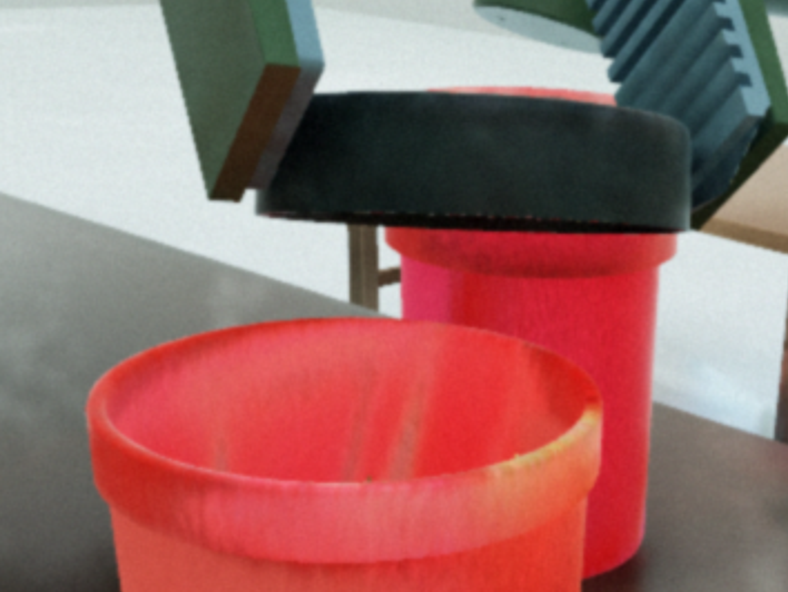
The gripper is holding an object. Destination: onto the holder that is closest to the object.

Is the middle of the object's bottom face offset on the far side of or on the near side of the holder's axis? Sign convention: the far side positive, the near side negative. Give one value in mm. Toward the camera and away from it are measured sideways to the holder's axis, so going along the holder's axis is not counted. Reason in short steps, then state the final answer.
Leading end at (475, 224), holder at (352, 388)
Gap along the axis ≈ 8.4 mm
Pushed straight on, it lands at (475, 291)
Its miss has a component of 97.8 px to the far side
Scale that way ≈ 2.69 px/mm
Offset = 97.8 / 2.69 = 36.4 mm
Answer: 36.4

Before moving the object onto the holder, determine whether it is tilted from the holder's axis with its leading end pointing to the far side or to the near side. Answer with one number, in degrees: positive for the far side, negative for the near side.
-15

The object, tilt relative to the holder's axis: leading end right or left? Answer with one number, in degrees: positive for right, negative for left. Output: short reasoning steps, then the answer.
Leading end at (475, 224)
10 mm back along its center line: (477, 139)
If it were straight, that would be at (476, 140)
The difference has a component of 1.3 px right
At about 8.37 px/mm, that's 1.3 / 8.37 = 0.2 mm
Its tail end leans asin(0.2 / 10) = 1° that way, so its leading end points left
Answer: -1

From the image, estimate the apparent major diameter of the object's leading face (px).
436 px

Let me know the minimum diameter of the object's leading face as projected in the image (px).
17 px

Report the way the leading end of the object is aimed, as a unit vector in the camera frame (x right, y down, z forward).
[-0.03, 0.98, 0.18]

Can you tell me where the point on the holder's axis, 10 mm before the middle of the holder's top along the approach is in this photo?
(349, 291)

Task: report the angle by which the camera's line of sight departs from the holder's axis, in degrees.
70°

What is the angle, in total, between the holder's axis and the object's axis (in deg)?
15°
